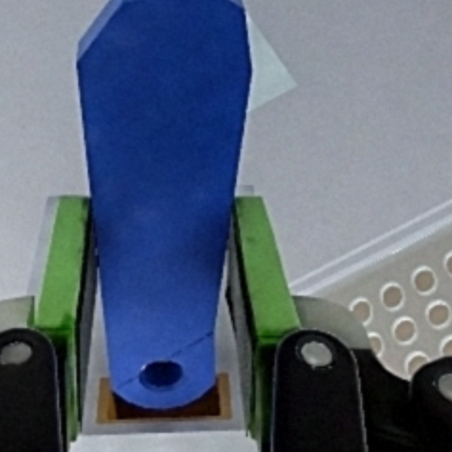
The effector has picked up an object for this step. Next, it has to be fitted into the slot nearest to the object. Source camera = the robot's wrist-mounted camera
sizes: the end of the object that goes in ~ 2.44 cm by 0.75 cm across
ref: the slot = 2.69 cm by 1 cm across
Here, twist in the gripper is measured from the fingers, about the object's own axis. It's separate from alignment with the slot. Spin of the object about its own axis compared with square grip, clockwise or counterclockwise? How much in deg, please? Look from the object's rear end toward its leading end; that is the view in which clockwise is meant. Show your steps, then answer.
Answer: Across its leading end, its midline runs from (139, 395) to (185, 393)
Square in the fingers, that would run from (139, 394) to (185, 394)
So it's rolled about 2° counterclockwise
Final answer: Counterclockwise, 2 deg
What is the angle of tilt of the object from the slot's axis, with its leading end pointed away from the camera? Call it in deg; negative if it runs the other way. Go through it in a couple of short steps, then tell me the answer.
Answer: Leading end at (162, 394)
50 mm back along its center line: (162, 241)
If it were straight, that would be at (142, 232)
The difference has a component of 10.2 px towards the camera
At about 3.49 px/mm, that's 10.2 / 3.49 = 2.9 mm
Its rear end leans asin(2.9 / 50) = 3° that way, so its leading end points away from the camera
Final answer: +3
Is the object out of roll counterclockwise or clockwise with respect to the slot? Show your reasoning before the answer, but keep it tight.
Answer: Across its leading end, its midline runs from (139, 395) to (185, 393)
Matched to the slot, that would run from (139, 393) to (185, 394)
So it's rolled about 3° counterclockwise
Final answer: Counterclockwise
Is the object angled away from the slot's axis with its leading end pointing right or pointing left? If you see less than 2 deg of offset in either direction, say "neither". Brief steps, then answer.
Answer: Leading end at (162, 394)
50 mm back along its center line: (162, 241)
If it were straight, that would be at (142, 232)
The difference has a component of 18.6 px right
At about 4.72 px/mm, that's 18.6 / 4.72 = 3.9 mm
Its rear end leans asin(3.9 / 50) = 4° that way, so its leading end points left
Final answer: Left
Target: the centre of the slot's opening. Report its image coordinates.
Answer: (163, 397)
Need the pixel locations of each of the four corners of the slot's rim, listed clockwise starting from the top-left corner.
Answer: (110, 380), (218, 376), (221, 415), (106, 419)
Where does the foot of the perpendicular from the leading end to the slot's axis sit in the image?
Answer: (163, 393)
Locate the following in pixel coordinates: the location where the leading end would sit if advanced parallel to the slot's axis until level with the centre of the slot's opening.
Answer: (162, 399)
